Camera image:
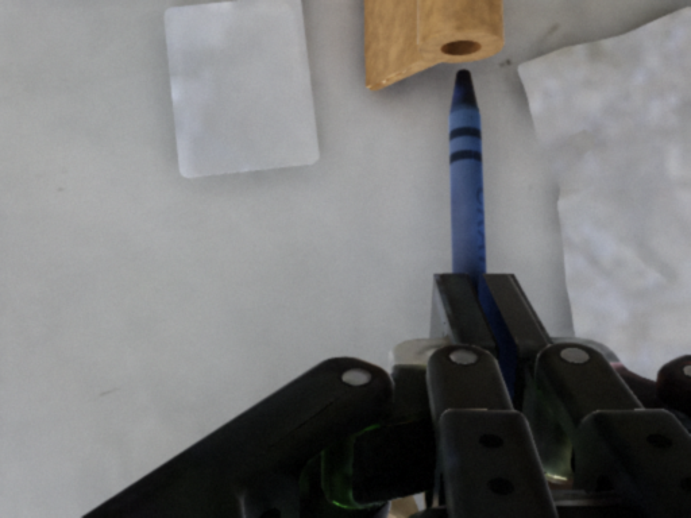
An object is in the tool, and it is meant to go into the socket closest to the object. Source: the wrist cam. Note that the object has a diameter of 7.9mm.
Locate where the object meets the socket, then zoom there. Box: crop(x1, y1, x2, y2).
crop(350, 20, 550, 220)
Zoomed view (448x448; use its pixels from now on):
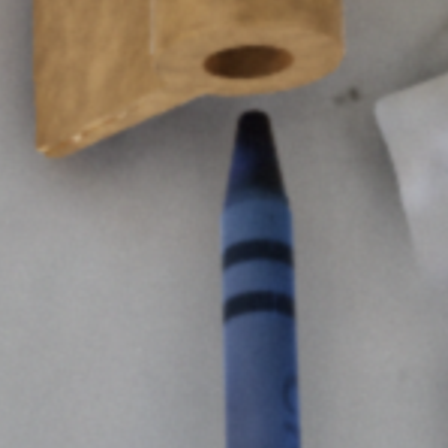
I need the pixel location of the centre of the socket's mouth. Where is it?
(248, 62)
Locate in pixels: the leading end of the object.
(253, 116)
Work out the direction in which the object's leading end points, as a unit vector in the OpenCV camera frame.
[0.02, -0.96, 0.29]
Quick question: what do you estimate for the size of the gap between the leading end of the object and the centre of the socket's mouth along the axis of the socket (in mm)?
6 mm
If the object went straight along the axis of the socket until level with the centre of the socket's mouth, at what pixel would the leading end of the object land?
(251, 61)
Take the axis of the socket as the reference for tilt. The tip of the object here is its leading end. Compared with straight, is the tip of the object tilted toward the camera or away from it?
The tip is tilted 12° away from the camera.
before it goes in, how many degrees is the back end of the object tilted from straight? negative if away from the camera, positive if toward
+12°
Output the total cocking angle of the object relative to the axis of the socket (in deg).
12°
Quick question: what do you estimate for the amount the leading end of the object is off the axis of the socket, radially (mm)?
1 mm
